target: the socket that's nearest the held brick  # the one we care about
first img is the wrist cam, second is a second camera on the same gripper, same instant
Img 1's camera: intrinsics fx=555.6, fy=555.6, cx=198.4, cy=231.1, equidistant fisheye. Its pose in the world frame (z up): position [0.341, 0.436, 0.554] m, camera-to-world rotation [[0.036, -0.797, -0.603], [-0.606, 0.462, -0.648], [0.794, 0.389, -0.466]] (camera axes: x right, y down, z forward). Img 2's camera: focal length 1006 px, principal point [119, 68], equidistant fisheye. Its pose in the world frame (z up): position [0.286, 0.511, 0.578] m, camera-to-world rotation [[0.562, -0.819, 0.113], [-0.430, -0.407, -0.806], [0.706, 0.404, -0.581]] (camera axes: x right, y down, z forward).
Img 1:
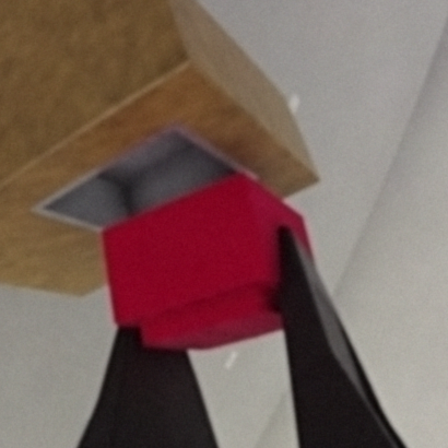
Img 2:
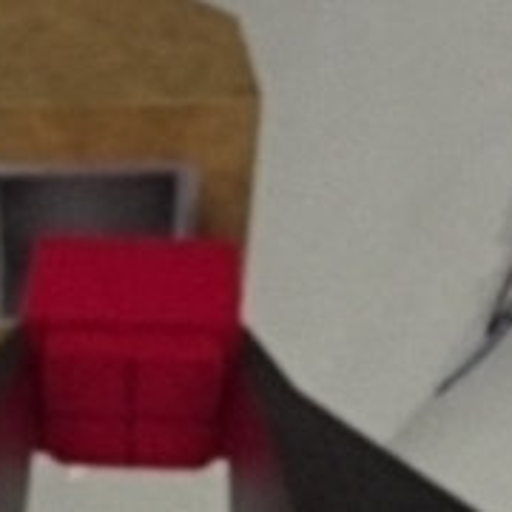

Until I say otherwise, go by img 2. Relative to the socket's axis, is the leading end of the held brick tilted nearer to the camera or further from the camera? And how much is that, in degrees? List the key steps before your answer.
If it were straight, the held brick would be seen about 44° from end-on
It's seen about 42° from end-on
Its back end leans 44 - 42 = 2° nearer to the camera, so its leading end points further from the camera
Answer: 2 degrees further
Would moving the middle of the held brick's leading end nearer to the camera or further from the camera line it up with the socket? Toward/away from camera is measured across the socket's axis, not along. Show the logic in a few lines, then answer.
Img 2: leading end at [137, 311], socket at [87, 249]
Img 1: leading end at [208, 222], socket at [150, 192]
Let g be the gap along the axis, d the offset away from img 2's camera, and s the offset to the right in img 2
s ≈ 7.9 mm
In img 2 it looks 10.7 mm out along the axis: 0.65 g + 0.76 d - 0.03 s = 10.7
In img 1 it looks 9.2 mm out along the axis: 0.9 g + 0.38 d - 0.22 s = 9.2
Solving: g = 9.5 mm, d = 6.3 mm
Answer: Nearer
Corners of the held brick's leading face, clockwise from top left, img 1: [100, 230], [243, 170], [303, 215], [183, 258]
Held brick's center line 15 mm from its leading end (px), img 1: [222, 291]
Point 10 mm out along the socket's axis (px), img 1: [162, 234]
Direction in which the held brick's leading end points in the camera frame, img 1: [-0.18, -0.92, 0.34]
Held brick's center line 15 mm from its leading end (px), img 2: [133, 375]
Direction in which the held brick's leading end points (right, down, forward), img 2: [0.06, -0.48, 0.88]
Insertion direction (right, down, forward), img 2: [-0.04, -0.50, 0.86]
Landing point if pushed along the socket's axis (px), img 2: [134, 274]
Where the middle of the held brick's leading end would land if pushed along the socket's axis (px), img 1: [195, 182]
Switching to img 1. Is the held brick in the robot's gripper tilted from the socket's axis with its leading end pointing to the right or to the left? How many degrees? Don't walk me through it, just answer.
6 degrees right
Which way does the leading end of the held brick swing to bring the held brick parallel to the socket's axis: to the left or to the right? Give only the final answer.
Left
